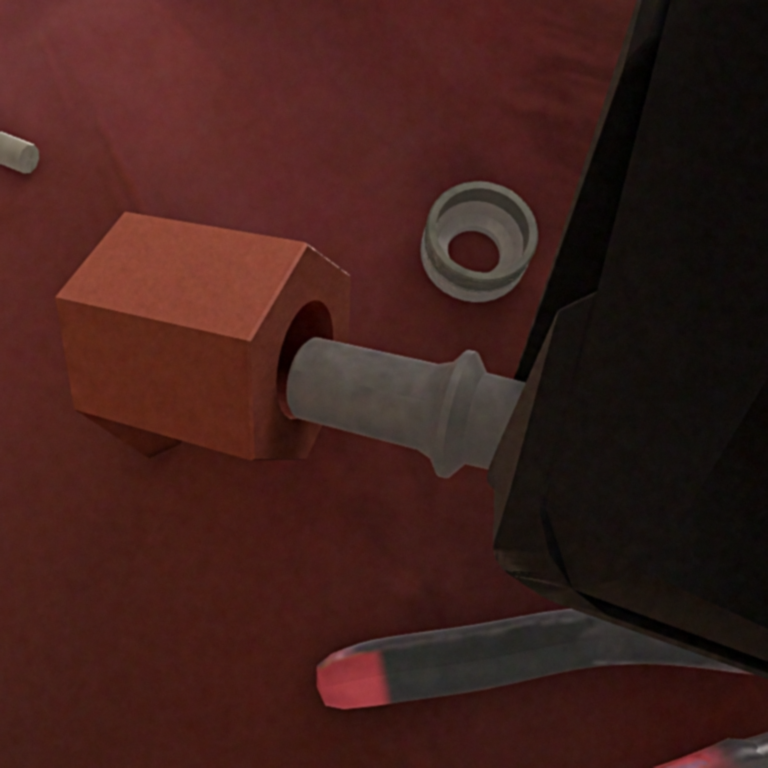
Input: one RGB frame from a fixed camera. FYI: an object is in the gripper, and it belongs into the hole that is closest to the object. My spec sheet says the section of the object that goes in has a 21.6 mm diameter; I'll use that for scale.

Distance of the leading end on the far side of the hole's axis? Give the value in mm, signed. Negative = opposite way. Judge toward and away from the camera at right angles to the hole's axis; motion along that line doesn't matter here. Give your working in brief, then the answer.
Leading end at (304, 377), hole at (306, 360)
Gap along the axis ≈ 1.9 mm
Pushed straight in, it lands at (295, 375)
Its miss has a component of 7.8 px nearer to the camera
Scale that way ≈ 2.13 px/mm
Offset = 7.8 / 2.13 = 3.7 mm
Answer: -3.7

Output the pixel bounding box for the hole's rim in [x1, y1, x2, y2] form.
[276, 300, 333, 418]

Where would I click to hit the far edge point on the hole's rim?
(329, 366)

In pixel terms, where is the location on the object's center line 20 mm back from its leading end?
(398, 399)

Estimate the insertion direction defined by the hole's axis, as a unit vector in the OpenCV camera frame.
[-0.93, -0.22, 0.31]

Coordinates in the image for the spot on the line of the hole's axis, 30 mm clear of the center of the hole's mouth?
(447, 392)

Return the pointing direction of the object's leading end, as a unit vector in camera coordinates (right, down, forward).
[-0.93, -0.22, 0.30]

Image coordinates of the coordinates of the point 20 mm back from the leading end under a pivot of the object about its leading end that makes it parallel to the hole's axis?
(398, 399)

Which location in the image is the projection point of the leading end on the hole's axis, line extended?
(315, 362)
